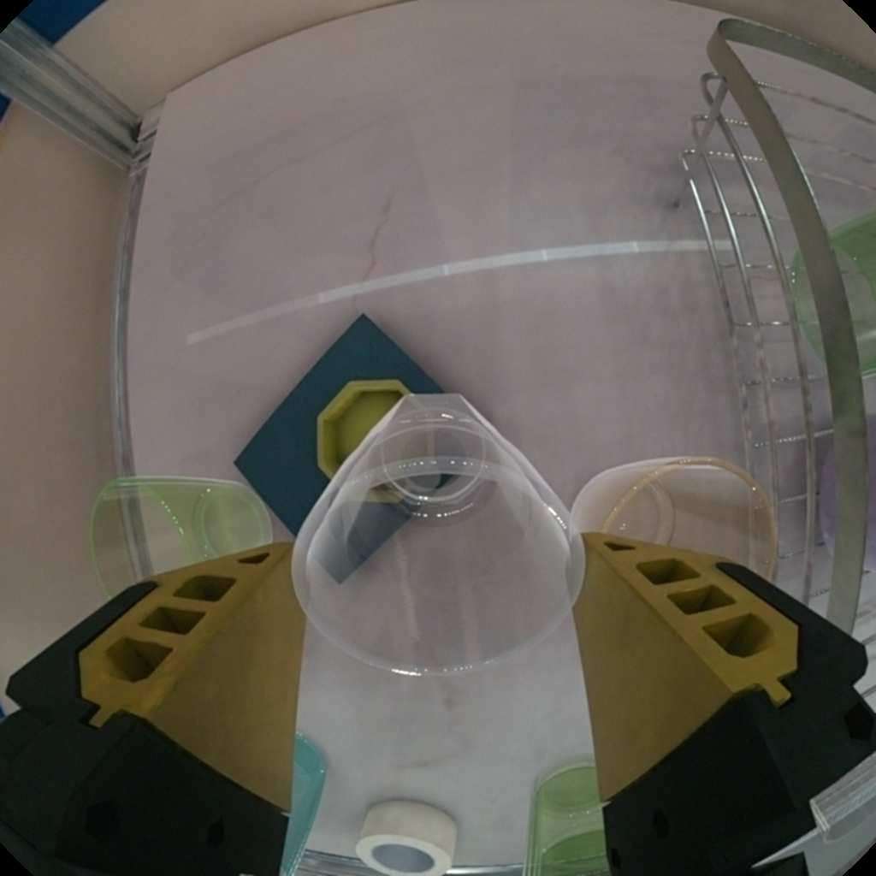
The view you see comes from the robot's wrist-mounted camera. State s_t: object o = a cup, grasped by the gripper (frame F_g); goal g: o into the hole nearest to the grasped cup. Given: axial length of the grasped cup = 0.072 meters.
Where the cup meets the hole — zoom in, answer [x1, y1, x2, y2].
[240, 300, 660, 720]
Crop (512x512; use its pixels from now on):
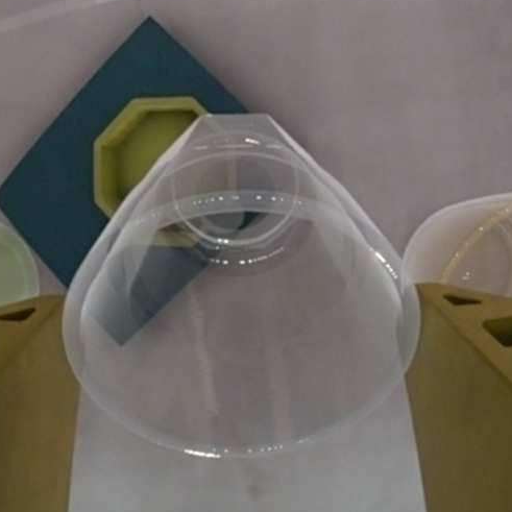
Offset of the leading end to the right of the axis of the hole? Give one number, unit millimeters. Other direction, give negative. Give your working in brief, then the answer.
Leading end at (235, 184), hole at (162, 171)
Gap along the axis ≈ 28.5 mm
Pushed straight in, it lands at (246, 181)
Its miss has a component of 84.4 px to the right
Scale that way ≈ 2.73 px/mm
Offset = 84.4 / 2.73 = 30.9 mm
So: 30.9
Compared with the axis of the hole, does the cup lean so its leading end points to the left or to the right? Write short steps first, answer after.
Leading end at (235, 184)
50 mm back along its center line: (239, 284)
If it were straight, that would be at (200, 195)
The difference has a component of 35.7 px to the right
At about 4.84 px/mm, that's 35.7 / 4.84 = 7.4 mm
Its rear end leans asin(7.4 / 50) = 9° that way, so its leading end points to the left
So: left
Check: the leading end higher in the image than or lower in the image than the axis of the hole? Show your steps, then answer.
Leading end at (235, 184), hole at (162, 171)
Gap along the axis ≈ 28.5 mm
Pushed straight in, it lands at (246, 181)
Its miss has a component of 9.2 px toward the bottom of the picture
Scale that way ≈ 2.79 px/mm
Offset = 9.2 / 2.79 = 3.3 mm
So: lower
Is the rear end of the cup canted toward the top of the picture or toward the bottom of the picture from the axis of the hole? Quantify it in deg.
down, 22°
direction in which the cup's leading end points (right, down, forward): [-0.03, -0.39, 0.92]
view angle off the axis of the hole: 16°
